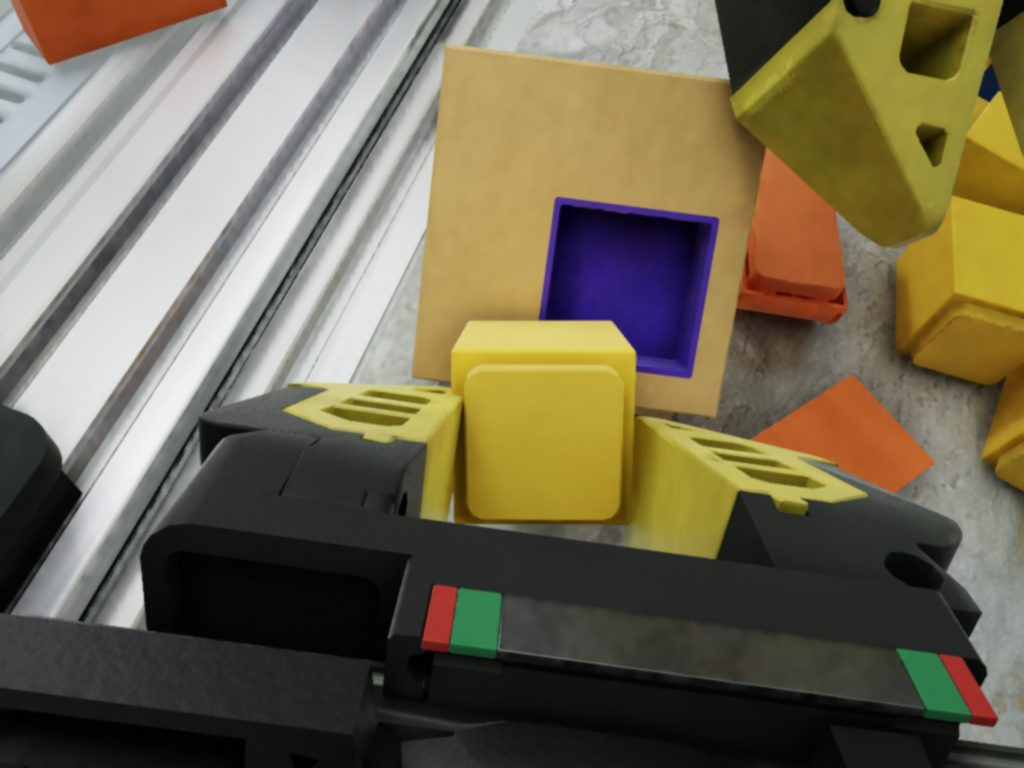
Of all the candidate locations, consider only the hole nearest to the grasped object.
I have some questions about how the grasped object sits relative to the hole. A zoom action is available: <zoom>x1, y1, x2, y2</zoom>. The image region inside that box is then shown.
<zoom>260, 70, 800, 610</zoom>
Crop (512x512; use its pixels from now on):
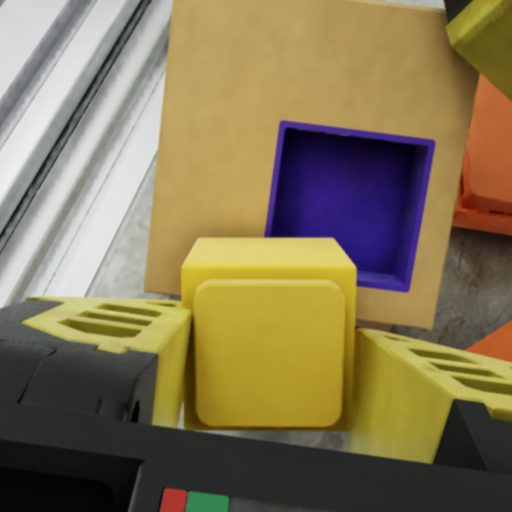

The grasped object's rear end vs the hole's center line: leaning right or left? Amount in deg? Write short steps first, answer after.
Leading end at [265, 305]
30 mm back along its center line: [267, 338]
If it were straight, that would be at [264, 338]
The difference has a component of 2.9 px right
At about 5.14 px/mm, that's 2.9 / 5.14 = 0.6 mm
Its rear end leans asin(0.6 / 30) = 1° that way, so its leading end points left
Answer: right, 1°

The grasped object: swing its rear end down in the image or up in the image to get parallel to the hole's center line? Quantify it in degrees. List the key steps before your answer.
Leading end at [265, 305]
30 mm back along its center line: [267, 338]
If it were straight, that would be at [264, 338]
The difference has a component of 0.2 px down in the image
At about 4.97 px/mm, that's 0.2 / 4.97 = 0.0 mm
Its rear end leans asin(0.0 / 30) = 0° that way
Answer: 0°

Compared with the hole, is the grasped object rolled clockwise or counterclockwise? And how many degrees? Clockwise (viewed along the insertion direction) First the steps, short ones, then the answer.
Across its leading end, its midline runs from [197, 304] to [333, 305]
Matched to the hole, that would run from [198, 296] to [332, 313]
So it's rolled about 7° counterclockwise
Answer: counterclockwise, 7°

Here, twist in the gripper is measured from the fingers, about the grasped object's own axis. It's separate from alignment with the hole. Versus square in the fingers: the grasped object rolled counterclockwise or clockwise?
counterclockwise

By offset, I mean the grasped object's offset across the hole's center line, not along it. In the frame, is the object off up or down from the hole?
down
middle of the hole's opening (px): [345, 208]
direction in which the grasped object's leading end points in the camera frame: [0.02, -0.21, 0.98]

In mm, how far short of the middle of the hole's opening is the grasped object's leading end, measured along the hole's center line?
Can't tell exactly when looking along the axis: probably 0 to 14 mm. A look from the side would help.
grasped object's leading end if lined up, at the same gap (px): [346, 209]
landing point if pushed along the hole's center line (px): [265, 302]
